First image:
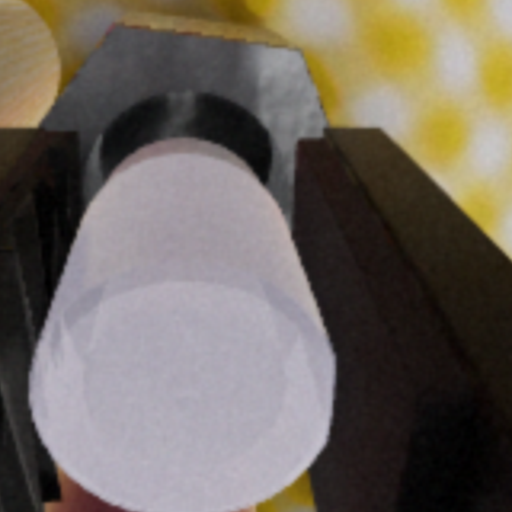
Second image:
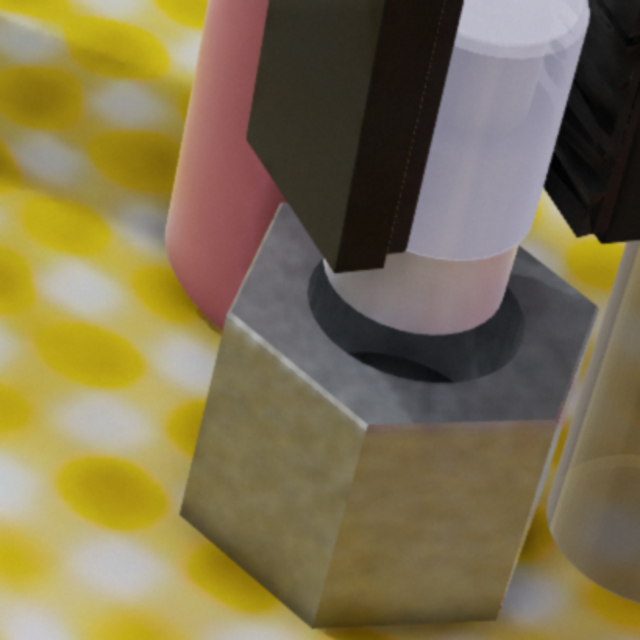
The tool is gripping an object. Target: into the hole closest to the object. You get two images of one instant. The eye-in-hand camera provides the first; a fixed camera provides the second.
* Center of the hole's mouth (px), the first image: (185, 192)
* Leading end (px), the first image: (183, 222)
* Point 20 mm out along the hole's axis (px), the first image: (185, 245)
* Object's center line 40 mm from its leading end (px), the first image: (184, 378)
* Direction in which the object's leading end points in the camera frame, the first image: [-0.01, -0.24, 0.97]
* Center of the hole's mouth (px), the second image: (416, 308)
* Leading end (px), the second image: (414, 273)
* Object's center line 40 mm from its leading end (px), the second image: (483, 20)
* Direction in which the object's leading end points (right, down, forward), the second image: [-0.20, 0.73, 0.66]
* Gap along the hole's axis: 3.0 mm
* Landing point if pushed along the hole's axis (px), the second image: (409, 291)
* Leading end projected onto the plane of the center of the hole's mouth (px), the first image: (183, 215)

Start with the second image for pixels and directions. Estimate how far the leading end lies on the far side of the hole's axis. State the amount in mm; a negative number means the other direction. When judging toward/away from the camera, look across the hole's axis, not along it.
2.9

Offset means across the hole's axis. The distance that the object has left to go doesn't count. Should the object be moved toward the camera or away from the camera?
toward the camera

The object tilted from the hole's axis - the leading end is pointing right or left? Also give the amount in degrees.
0 degrees

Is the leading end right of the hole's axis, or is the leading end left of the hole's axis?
Left

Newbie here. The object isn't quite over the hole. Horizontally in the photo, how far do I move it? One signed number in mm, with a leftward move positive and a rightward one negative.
-1.5 mm

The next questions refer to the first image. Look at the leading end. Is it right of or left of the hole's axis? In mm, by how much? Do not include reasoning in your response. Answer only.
Left, 0.3 mm
